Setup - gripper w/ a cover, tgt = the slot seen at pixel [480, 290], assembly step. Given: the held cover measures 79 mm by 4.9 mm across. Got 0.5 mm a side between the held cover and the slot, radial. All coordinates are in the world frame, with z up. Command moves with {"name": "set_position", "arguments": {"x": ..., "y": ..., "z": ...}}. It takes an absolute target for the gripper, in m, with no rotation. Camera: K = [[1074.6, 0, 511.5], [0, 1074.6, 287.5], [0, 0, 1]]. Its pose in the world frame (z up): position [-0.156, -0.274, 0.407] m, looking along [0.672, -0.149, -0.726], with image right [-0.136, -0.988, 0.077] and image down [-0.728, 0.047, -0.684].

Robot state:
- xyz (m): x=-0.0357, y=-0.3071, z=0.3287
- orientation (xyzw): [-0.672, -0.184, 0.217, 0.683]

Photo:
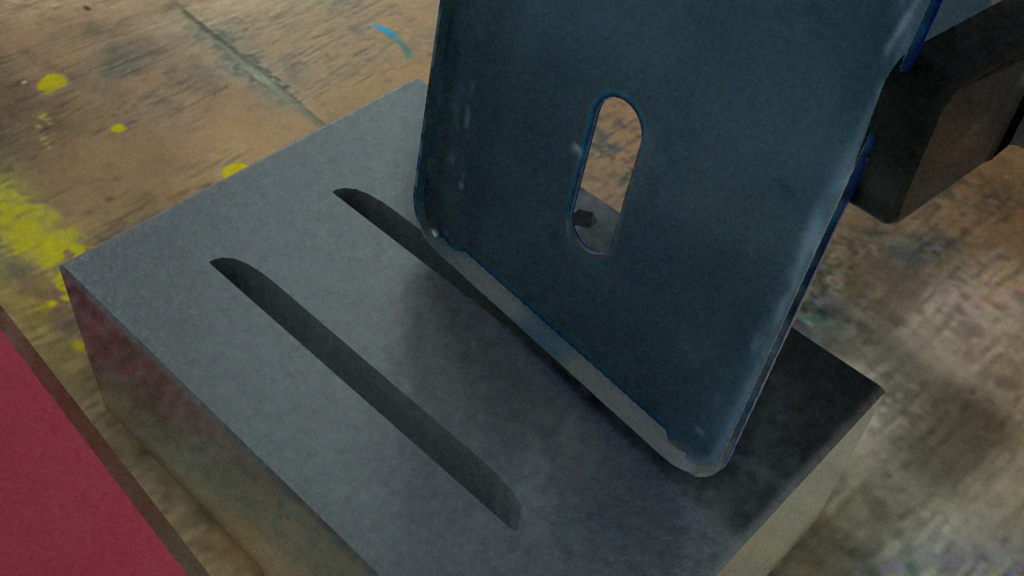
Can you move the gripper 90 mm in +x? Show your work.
Now at x=-0.0357, y=-0.3071, z=0.3287
Move by x=0.0900, y=0.0000, z=0.0000
x: -0.0357 + 0.0900 = 0.0543
y: -0.3071 + 0.0000 = -0.3071
z: 0.3287 + 0.0000 = 0.3287
=> {"name": "set_position", "arguments": {"x": 0.0543, "y": -0.3071, "z": 0.3287}}
